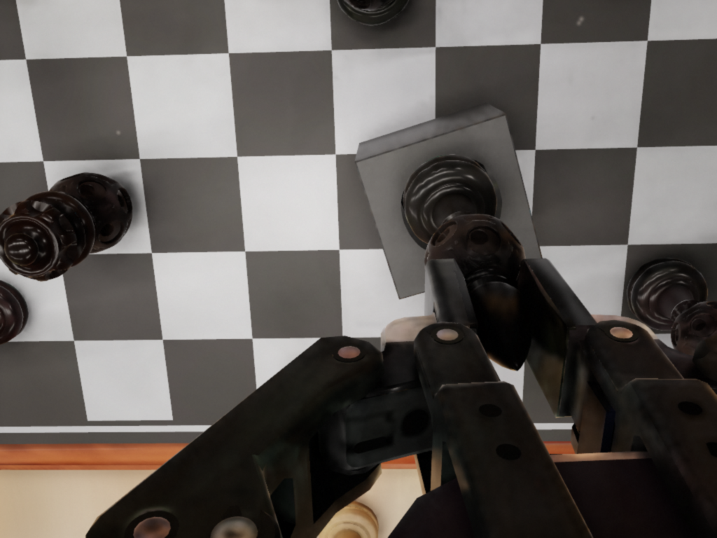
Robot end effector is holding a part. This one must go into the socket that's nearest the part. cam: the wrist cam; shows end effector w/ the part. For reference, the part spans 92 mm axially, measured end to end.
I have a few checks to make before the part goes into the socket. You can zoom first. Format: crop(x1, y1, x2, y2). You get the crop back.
crop(260, 100, 630, 470)
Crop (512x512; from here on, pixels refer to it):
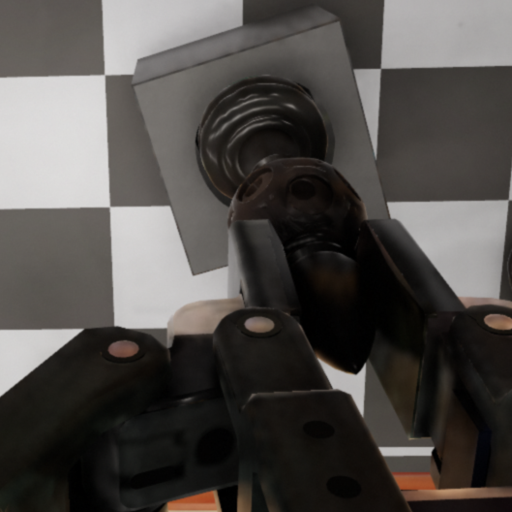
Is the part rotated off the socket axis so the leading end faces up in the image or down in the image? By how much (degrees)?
up, 12°
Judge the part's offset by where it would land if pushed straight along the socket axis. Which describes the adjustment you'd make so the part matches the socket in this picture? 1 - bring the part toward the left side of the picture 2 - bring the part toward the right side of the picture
2
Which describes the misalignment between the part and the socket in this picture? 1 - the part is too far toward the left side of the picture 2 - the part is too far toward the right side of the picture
1
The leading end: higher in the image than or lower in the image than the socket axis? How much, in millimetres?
higher, 4.8 mm
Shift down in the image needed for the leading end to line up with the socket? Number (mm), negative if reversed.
4.8
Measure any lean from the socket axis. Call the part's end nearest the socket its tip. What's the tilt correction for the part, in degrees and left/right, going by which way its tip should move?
4° right
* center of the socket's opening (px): x=265, y=148
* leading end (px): x=257, y=132
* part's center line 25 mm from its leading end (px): x=275, y=180
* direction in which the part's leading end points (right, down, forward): [-0.04, -0.50, 0.87]
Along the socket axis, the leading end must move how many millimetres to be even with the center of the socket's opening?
Unclear from nearly end-on: roughly 0 to 20 mm. A side view would settle it.
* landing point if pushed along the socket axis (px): x=255, y=128
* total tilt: 13°
